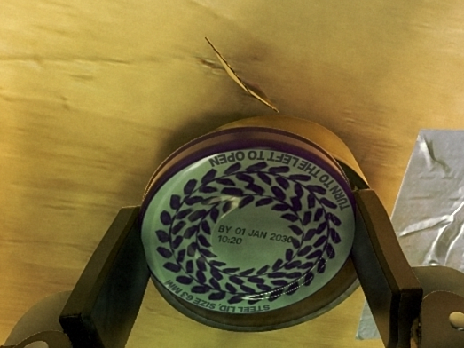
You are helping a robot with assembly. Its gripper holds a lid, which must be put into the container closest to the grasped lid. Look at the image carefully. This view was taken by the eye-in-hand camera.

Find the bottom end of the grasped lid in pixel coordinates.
[249, 219]

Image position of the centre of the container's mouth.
[265, 249]

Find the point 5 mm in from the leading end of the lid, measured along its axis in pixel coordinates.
[250, 230]

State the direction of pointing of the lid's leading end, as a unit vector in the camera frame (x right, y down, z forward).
[-0.08, -0.40, 0.91]

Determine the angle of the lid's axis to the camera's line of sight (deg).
41

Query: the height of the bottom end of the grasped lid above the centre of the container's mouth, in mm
3.4

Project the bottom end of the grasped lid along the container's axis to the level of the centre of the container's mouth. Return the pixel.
[249, 211]

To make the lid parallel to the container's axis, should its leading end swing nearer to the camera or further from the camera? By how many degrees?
0 degrees

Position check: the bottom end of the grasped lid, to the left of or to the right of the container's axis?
Left

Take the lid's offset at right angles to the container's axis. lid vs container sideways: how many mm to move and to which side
4.6 mm, right

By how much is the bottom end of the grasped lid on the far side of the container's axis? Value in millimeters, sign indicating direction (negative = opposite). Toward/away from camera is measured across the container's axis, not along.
-17.0

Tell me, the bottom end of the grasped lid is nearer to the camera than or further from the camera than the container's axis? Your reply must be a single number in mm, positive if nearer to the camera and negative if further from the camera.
+17.0
